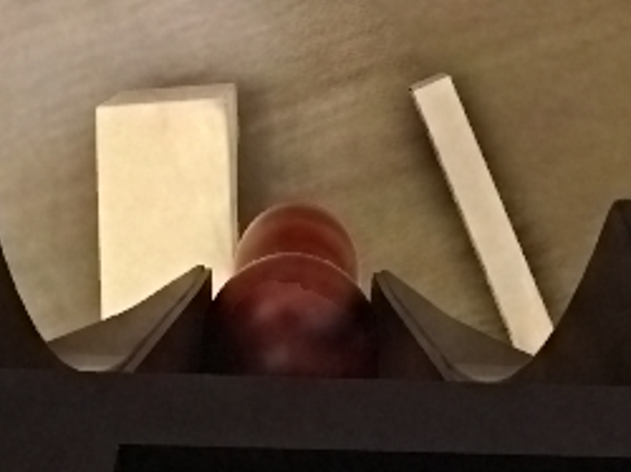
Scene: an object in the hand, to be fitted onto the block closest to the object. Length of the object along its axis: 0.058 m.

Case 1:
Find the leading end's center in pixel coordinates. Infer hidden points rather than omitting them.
(297, 263)

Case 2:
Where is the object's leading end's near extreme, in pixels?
(313, 202)

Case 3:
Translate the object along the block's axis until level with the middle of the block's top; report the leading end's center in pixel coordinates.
(297, 241)

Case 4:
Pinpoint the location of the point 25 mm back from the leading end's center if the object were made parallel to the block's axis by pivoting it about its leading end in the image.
(295, 307)

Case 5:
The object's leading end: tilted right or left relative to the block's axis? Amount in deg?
1° right

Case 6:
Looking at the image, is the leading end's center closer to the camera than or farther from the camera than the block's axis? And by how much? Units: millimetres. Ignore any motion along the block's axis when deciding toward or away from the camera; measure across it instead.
9 mm closer

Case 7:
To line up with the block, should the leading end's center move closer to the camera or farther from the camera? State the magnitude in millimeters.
9 mm farther

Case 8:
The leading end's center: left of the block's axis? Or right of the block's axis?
Right

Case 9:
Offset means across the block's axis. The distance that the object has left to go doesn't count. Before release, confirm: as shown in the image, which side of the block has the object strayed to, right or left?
Right
